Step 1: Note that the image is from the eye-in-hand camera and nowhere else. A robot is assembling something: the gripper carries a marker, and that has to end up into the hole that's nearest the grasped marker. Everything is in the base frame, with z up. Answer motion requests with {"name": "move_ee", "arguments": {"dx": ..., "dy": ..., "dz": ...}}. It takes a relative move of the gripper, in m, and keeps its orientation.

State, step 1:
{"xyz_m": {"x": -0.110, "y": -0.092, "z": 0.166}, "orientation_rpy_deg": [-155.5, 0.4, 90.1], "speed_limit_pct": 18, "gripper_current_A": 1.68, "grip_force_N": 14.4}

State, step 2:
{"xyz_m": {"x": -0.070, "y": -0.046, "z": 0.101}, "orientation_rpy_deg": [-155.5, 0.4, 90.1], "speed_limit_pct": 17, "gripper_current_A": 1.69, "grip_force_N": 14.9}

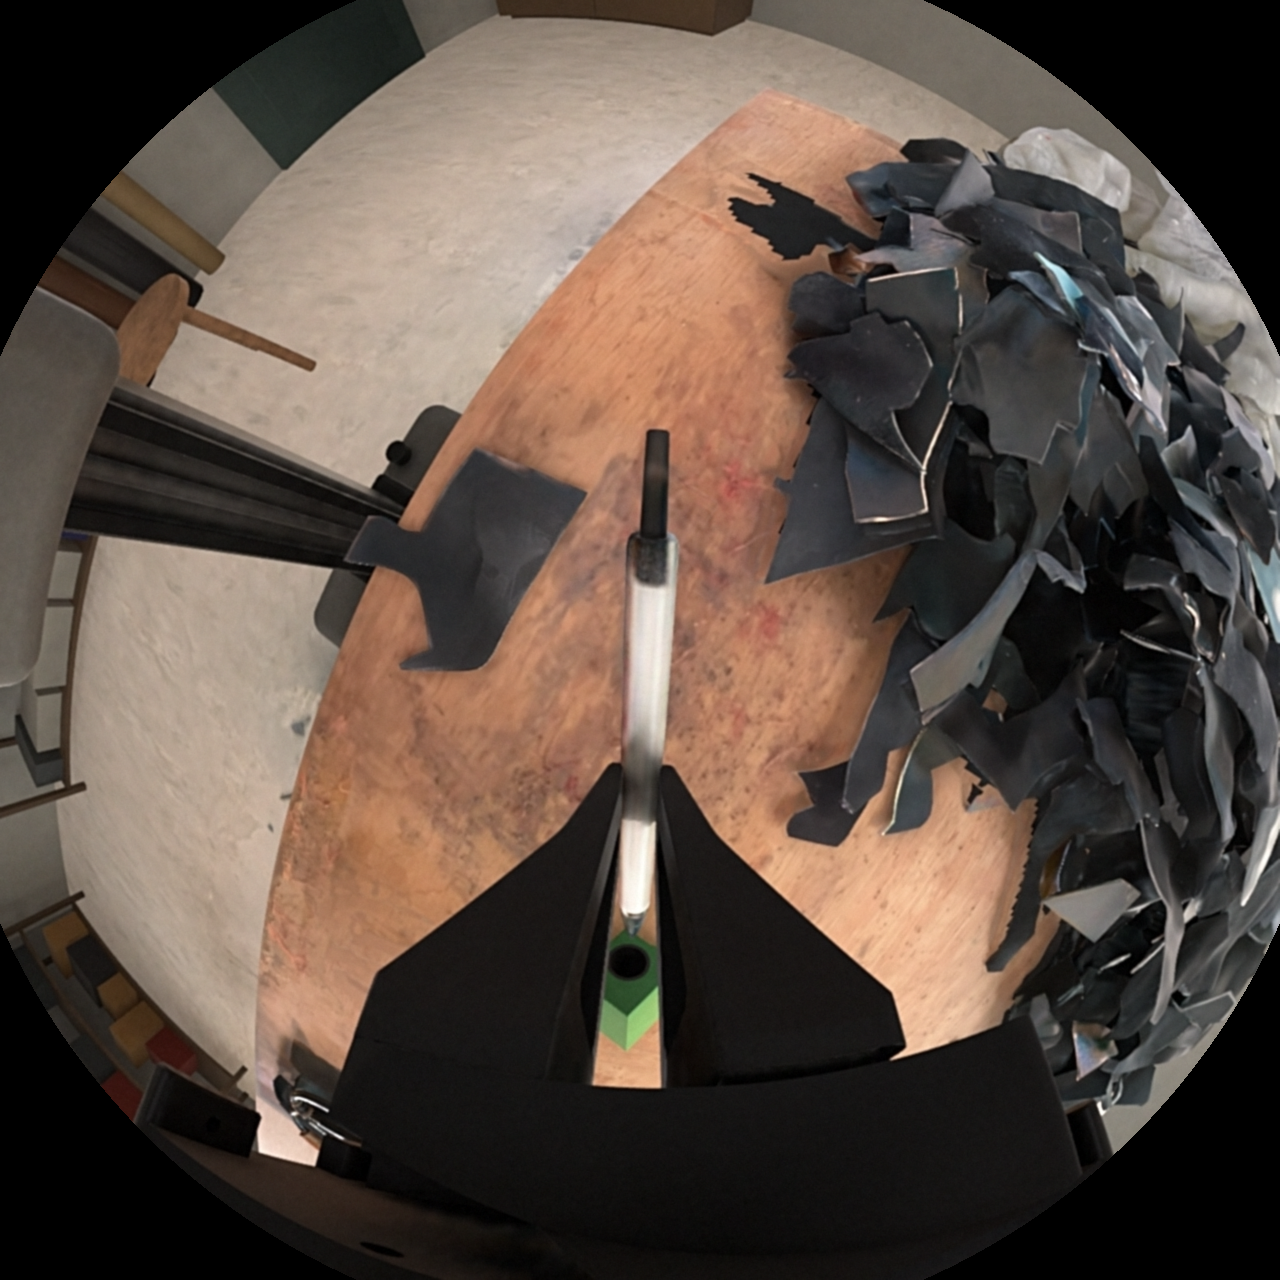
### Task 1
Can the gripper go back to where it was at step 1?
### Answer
{"name": "move_ee", "arguments": {"dx": -0.040, "dy": -0.046, "dz": 0.065}}
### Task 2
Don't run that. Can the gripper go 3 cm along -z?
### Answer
{"name": "move_ee", "arguments": {"dx": 0.000, "dy": 0.000, "dz": -0.030}}
